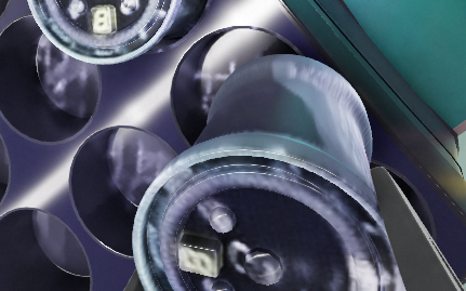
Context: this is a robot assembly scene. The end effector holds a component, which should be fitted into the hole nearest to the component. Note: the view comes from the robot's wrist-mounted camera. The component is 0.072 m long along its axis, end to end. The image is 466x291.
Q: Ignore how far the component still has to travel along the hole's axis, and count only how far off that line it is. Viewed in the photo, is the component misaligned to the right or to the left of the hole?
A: Right
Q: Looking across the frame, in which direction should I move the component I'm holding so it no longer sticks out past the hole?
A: To the left.
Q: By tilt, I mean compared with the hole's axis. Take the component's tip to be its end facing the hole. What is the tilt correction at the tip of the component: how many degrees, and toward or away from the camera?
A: 6° away from the camera
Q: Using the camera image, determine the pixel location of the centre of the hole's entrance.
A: (241, 101)
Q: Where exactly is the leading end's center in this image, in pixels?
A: (287, 126)
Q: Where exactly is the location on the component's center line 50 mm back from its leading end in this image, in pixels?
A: (272, 210)
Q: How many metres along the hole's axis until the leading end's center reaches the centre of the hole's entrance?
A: 0.007 m
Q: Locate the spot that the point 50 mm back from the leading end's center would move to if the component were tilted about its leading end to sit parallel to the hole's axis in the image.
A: (275, 194)
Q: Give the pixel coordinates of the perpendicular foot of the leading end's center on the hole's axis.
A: (238, 107)
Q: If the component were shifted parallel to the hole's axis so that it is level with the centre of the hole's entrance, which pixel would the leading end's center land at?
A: (288, 119)
